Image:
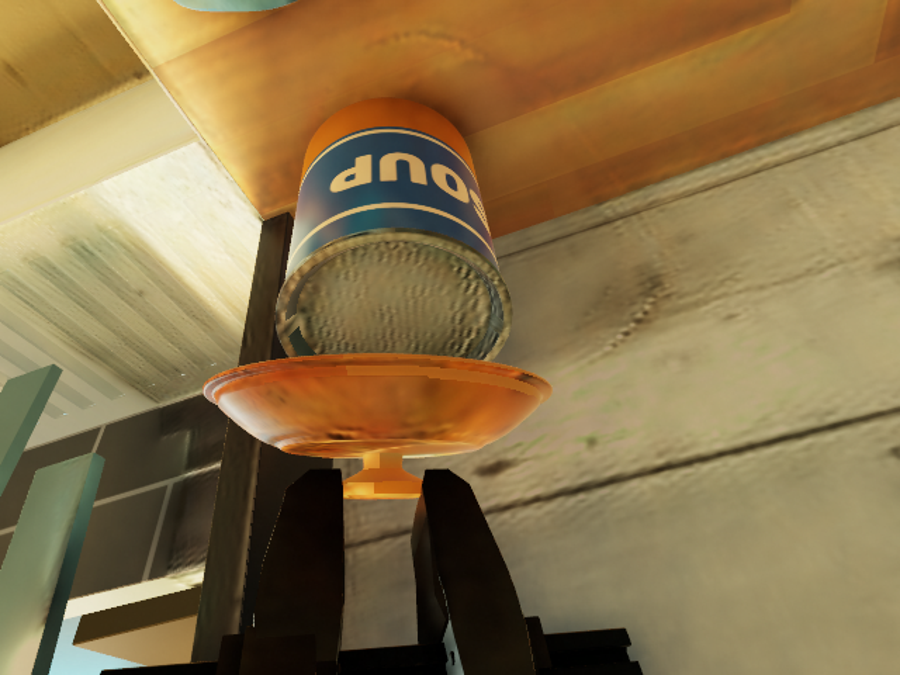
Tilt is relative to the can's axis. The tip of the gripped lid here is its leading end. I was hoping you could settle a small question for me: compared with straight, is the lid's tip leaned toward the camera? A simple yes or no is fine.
Yes
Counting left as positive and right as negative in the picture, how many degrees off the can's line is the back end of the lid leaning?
2°
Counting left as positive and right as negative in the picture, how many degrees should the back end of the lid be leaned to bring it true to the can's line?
-2°
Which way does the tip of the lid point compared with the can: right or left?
Right
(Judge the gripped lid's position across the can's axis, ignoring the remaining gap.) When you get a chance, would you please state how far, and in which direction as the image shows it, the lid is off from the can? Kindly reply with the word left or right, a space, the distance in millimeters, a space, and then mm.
left 4.1 mm
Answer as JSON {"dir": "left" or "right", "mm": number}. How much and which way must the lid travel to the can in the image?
{"dir": "right", "mm": 4.1}
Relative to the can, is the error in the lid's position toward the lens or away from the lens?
Toward the lens
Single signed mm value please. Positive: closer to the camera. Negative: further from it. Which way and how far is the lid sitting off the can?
0.9
